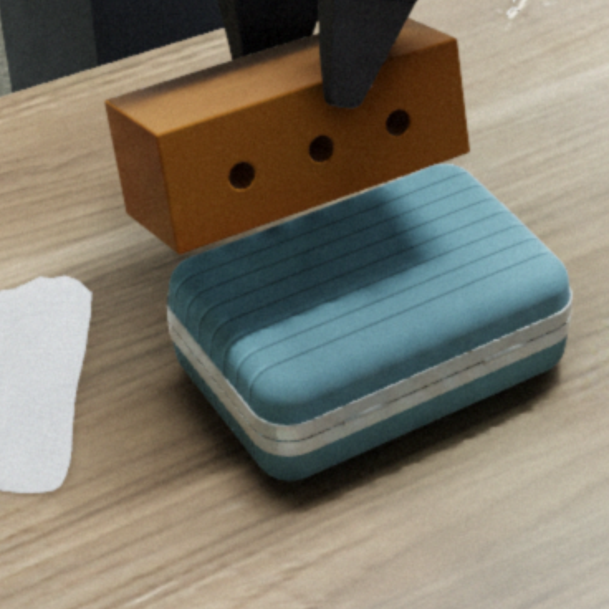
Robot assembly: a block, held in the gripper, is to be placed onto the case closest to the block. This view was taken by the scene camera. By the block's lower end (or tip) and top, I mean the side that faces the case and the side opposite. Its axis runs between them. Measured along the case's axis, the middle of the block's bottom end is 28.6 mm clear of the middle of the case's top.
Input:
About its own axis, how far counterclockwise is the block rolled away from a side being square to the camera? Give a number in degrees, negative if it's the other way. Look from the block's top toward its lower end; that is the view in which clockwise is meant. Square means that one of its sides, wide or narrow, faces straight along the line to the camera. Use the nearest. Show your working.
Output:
Across its lower end, its midline runs from (151,234) to (438,135)
Square to the camera, that would run from (137,209) to (461,158)
So it's rolled about 24° counterclockwise
=> 24
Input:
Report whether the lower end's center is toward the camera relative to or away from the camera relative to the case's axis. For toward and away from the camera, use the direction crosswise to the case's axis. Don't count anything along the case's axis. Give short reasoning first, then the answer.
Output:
Lower end at (299,183), case at (368,265)
Gap along the axis ≈ 28.6 mm
Pushed straight on, it lands at (302,253)
Its miss has a component of 14.4 px away from the camera
Scale that way ≈ 1.98 px/mm
Offset = 14.4 / 1.98 = 7.3 mm
=> away
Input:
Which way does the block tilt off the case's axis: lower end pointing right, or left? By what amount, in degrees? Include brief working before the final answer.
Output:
Lower end at (299,183)
30 mm back along its center line: (285,96)
If it were straight, that would be at (296,106)
The difference has a component of 10.4 px left
At about 3.24 px/mm, that's 10.4 / 3.24 = 3.2 mm
Its top leans asin(3.2 / 30) = 6° that way, so its lower end points right
=> 6 degrees right
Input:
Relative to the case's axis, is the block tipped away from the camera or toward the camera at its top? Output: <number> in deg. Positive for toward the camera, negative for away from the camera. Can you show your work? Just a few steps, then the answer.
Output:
Lower end at (299,183)
30 mm back along its center line: (285,96)
If it were straight, that would be at (296,106)
The difference has a component of 13.6 px away from the camera
At about 1.87 px/mm, that's 13.6 / 1.87 = 7.3 mm
Its top leans asin(7.3 / 30) = 14° that way, so its lower end points toward the camera
=> -14
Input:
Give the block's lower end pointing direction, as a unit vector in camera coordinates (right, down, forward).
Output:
[0.14, 0.90, 0.40]
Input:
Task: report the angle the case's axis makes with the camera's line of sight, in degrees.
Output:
50
